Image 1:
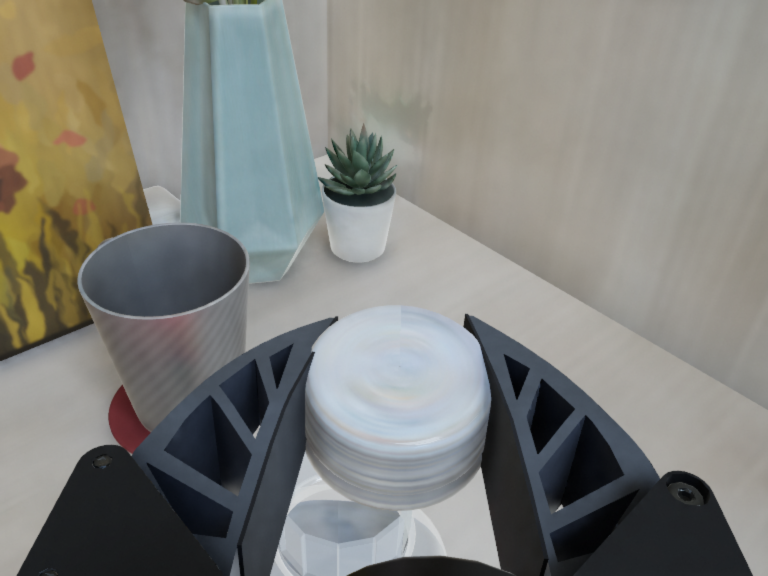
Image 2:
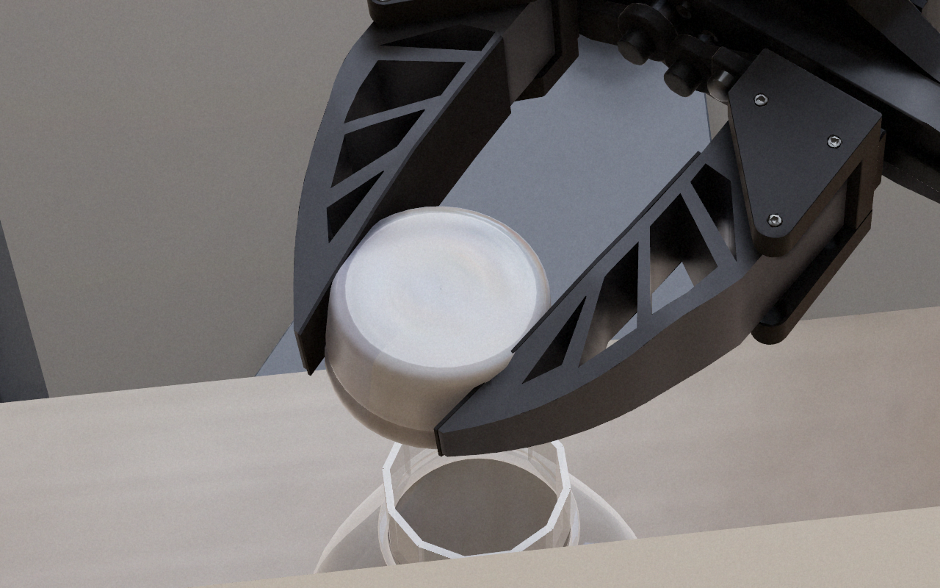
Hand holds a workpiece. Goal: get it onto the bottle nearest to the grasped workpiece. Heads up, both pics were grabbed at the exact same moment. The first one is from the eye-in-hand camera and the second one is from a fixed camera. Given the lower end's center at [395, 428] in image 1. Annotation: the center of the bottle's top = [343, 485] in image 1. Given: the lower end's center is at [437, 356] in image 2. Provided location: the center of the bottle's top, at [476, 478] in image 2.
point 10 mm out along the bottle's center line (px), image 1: [344, 459]
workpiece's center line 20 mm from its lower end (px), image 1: [399, 368]
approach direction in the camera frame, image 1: [-0.04, 0.80, 0.60]
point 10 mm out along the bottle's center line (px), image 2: [476, 452]
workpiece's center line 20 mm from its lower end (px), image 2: [440, 291]
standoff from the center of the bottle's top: 27.0 mm
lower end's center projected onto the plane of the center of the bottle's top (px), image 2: [441, 429]
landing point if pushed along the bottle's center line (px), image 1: [389, 502]
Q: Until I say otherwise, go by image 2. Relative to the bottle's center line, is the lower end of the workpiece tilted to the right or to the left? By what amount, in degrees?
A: left, 3.0 degrees
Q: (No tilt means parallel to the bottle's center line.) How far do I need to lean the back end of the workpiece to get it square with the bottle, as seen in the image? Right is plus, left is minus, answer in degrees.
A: -3.0°
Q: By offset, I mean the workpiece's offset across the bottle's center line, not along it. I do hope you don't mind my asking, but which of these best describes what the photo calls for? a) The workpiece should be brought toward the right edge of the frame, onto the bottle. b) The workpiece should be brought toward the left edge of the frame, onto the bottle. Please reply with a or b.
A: a
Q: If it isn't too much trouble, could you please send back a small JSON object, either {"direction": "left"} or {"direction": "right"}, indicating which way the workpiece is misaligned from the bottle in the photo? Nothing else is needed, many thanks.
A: {"direction": "left"}
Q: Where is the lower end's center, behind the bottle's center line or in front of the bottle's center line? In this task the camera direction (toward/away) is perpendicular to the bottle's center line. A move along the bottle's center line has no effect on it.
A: behind
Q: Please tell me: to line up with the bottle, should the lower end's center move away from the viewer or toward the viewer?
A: toward
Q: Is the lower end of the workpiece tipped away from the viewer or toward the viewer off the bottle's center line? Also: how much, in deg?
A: toward, 3.6 degrees
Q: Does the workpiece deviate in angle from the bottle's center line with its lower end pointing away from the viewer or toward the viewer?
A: toward
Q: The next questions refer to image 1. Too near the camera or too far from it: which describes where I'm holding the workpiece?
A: Too near the camera.
